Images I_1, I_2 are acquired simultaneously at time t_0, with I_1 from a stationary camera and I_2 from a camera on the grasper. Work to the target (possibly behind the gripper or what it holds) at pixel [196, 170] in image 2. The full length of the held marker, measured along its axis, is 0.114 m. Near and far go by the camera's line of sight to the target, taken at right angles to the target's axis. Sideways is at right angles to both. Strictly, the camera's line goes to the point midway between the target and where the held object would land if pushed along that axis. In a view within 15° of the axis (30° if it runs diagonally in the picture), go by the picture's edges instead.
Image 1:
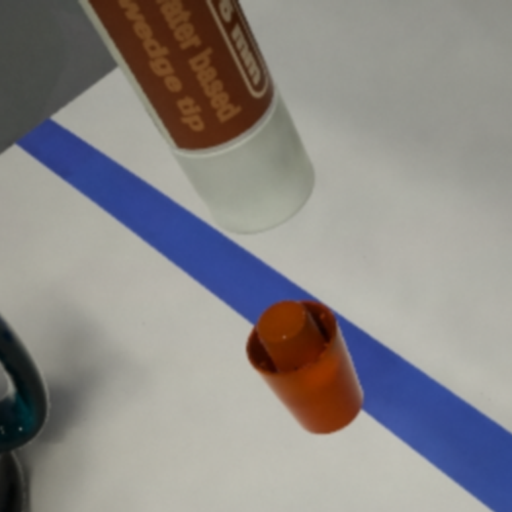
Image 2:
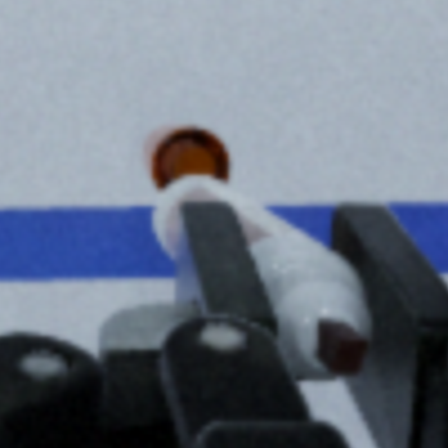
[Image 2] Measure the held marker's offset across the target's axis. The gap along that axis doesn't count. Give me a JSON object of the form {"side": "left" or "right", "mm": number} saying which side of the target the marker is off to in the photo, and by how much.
{"side": "left", "mm": 6.0}
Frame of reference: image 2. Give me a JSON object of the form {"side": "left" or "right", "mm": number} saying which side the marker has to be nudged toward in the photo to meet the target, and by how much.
{"side": "right", "mm": 6.0}
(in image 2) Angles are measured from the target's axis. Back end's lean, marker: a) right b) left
b
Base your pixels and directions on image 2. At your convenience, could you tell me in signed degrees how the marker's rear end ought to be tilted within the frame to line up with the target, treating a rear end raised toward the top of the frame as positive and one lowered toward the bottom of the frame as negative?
-3°
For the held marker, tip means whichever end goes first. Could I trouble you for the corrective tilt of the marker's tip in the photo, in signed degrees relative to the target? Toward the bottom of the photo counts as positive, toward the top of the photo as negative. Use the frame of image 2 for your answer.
-3°
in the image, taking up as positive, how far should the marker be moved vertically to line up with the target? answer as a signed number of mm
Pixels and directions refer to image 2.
+5.5 mm
